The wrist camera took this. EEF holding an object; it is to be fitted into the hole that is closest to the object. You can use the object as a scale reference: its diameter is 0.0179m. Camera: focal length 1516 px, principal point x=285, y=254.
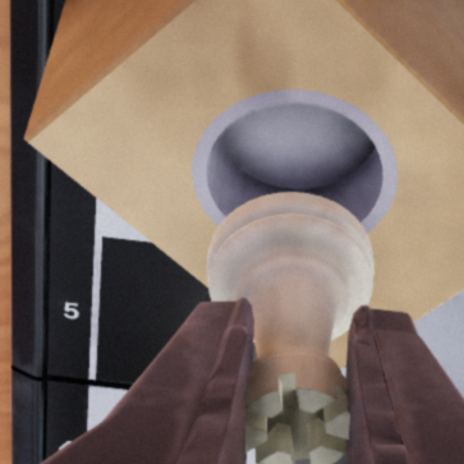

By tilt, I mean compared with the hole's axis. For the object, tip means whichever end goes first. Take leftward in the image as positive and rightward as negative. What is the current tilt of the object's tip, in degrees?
3°

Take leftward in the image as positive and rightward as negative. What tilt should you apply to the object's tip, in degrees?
-3°

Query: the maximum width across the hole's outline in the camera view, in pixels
176 px

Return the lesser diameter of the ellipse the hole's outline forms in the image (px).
142 px

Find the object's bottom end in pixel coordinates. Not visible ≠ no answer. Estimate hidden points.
x=290, y=258

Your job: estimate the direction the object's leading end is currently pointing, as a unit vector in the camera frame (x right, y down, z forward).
[-0.02, -0.60, 0.80]

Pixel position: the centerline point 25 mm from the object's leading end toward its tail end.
x=295, y=415

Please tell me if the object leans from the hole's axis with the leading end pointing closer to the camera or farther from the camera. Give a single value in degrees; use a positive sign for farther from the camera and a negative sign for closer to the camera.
3

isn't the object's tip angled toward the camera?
no

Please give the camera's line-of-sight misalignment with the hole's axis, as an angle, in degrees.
36°

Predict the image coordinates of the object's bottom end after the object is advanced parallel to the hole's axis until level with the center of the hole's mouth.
x=296, y=144

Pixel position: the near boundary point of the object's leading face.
x=293, y=189

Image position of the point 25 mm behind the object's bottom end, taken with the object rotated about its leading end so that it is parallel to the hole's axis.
x=280, y=423

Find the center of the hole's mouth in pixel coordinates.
x=294, y=176

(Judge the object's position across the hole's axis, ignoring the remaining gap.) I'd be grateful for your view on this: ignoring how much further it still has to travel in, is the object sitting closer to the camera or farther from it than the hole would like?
closer

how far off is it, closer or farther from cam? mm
closer, 4.7 mm

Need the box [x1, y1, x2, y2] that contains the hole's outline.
[206, 102, 382, 245]

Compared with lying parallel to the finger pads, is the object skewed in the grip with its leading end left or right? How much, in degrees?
Left, 3°
